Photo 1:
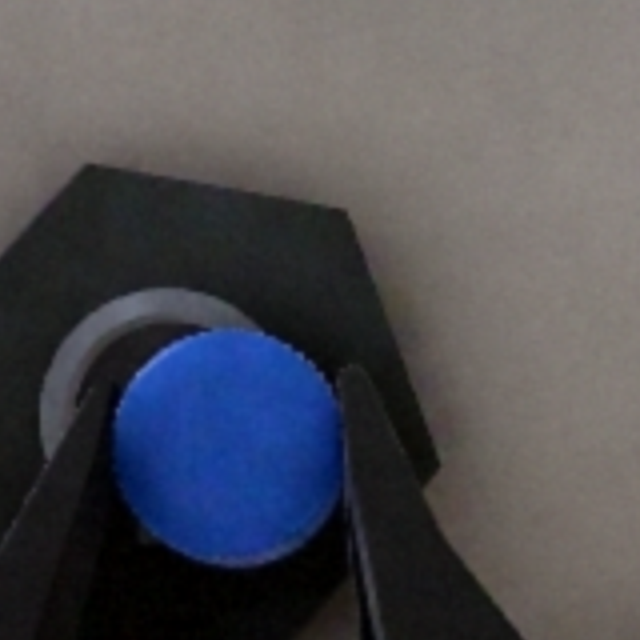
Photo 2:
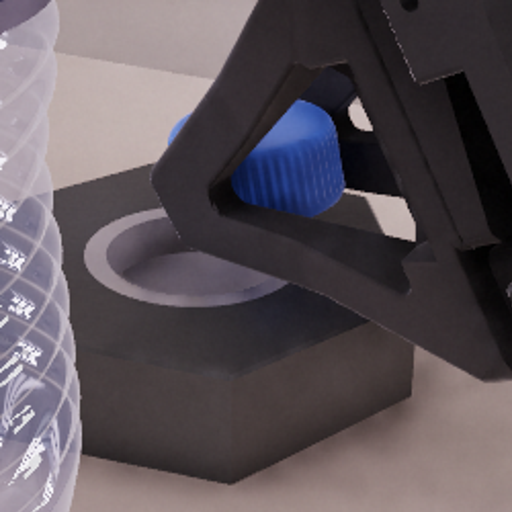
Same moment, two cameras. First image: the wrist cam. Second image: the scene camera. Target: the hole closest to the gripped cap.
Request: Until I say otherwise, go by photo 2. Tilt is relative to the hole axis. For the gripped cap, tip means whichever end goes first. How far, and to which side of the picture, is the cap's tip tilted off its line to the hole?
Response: 8° to the right

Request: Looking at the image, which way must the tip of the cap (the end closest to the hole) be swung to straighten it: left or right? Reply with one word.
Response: left

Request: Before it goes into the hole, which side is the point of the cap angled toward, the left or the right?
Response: It's angled toward the right.

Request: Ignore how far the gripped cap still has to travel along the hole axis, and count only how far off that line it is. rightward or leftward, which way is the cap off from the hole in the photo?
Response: rightward

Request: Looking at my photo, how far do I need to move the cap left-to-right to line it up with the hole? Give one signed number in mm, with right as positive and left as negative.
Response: -11.4 mm

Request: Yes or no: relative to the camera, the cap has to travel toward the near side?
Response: Yes

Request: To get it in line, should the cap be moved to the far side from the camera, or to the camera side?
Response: To the camera side, 3.9 mm.

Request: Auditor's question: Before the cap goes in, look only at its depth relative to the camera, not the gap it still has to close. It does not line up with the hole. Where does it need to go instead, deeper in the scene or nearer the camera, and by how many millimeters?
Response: Nearer the camera, 3.9 mm
